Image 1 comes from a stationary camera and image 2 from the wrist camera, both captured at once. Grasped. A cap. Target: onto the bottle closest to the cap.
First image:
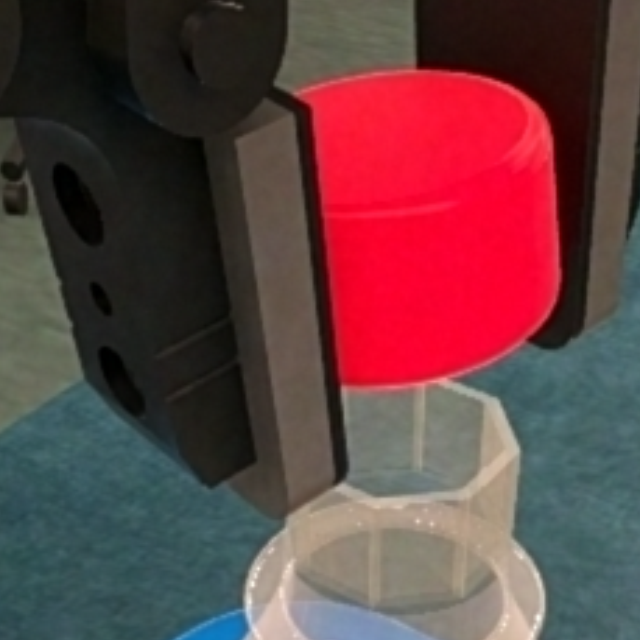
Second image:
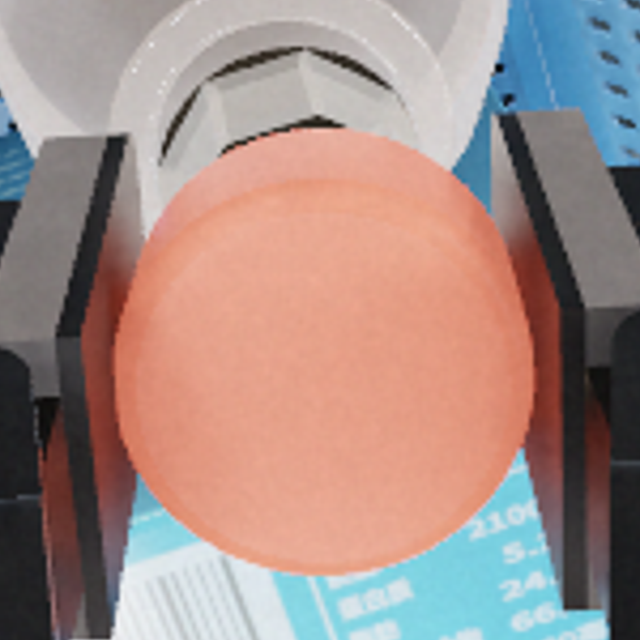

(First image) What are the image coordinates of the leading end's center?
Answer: (400, 305)
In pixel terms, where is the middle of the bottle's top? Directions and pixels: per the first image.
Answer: (399, 434)
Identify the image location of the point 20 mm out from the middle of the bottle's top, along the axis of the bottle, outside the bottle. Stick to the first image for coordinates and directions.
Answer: (405, 251)
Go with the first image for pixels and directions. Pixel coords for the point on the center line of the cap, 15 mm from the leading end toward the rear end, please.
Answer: (378, 151)
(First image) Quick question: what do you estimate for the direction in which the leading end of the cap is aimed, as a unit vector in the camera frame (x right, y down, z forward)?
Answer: [0.12, 0.75, 0.65]
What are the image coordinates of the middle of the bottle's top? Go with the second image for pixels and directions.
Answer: (306, 233)
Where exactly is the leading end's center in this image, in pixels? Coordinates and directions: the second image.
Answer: (325, 306)
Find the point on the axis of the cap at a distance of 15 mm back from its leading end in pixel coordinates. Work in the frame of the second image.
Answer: (323, 382)
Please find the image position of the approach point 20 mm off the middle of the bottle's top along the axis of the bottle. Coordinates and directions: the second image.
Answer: (335, 341)
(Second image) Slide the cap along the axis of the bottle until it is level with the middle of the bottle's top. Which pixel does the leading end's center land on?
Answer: (305, 231)
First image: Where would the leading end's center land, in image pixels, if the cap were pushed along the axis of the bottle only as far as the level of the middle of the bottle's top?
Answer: (397, 433)
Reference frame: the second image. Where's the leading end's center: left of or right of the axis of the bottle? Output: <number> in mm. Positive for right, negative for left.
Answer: -0.1
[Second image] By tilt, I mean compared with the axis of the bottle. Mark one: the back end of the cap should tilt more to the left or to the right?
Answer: right
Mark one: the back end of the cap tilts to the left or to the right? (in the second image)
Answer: left
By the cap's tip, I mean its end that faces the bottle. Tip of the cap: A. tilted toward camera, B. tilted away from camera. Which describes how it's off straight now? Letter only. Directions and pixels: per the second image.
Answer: B
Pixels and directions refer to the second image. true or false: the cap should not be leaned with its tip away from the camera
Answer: true
